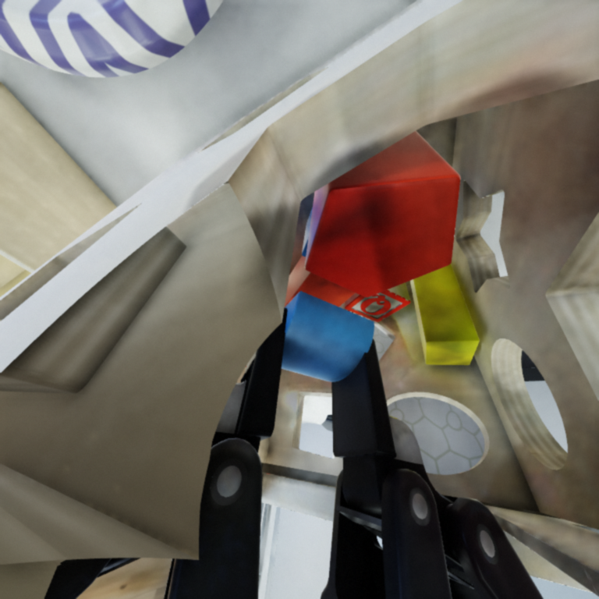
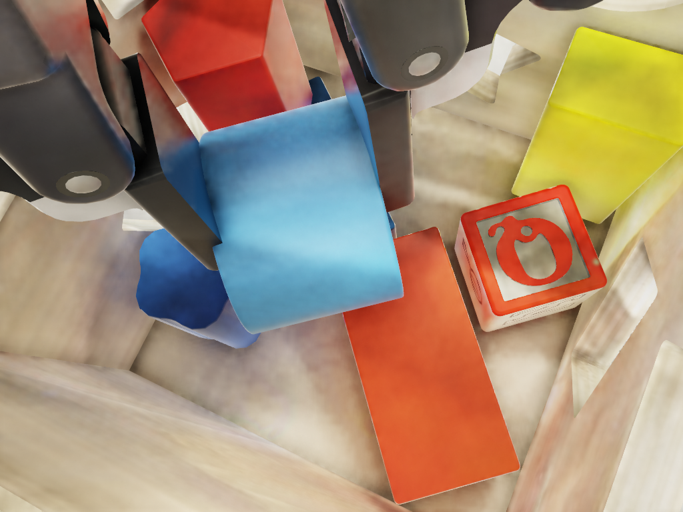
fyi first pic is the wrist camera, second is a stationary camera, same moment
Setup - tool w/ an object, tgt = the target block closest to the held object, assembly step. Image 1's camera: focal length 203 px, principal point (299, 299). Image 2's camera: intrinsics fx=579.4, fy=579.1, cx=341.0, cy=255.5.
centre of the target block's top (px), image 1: (312, 306)
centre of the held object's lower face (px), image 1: (308, 329)
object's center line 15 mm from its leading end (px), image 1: (304, 365)
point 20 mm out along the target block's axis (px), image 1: (309, 333)
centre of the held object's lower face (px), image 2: (304, 214)
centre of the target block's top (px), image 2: (417, 357)
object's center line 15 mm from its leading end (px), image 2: (290, 190)
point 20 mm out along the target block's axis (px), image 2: (417, 347)
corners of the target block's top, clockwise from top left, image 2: (325, 257), (437, 223), (523, 471), (394, 507)
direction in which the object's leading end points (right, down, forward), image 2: [0.10, 0.22, 0.97]
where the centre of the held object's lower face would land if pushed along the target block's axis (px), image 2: (330, 261)
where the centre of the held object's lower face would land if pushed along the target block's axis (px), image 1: (314, 269)
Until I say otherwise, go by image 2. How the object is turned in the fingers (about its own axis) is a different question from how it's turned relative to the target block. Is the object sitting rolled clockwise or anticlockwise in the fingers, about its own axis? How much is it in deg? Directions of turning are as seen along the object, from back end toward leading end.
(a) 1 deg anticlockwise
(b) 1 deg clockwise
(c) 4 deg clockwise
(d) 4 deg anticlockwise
c
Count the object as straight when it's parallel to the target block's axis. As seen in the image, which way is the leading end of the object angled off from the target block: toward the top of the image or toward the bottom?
top
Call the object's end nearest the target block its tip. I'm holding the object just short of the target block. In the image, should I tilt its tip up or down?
Down
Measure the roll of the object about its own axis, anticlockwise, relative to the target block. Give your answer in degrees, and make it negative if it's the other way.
-3
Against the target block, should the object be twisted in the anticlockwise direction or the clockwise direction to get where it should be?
anticlockwise
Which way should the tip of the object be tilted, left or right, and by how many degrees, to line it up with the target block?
Right, 2 degrees
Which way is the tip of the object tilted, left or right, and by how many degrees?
Left, 2 degrees
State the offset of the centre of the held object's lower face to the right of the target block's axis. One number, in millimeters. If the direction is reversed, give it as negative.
-22
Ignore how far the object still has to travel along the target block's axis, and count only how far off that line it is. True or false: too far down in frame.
False
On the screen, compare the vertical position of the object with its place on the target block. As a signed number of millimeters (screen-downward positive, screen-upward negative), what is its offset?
-25 mm
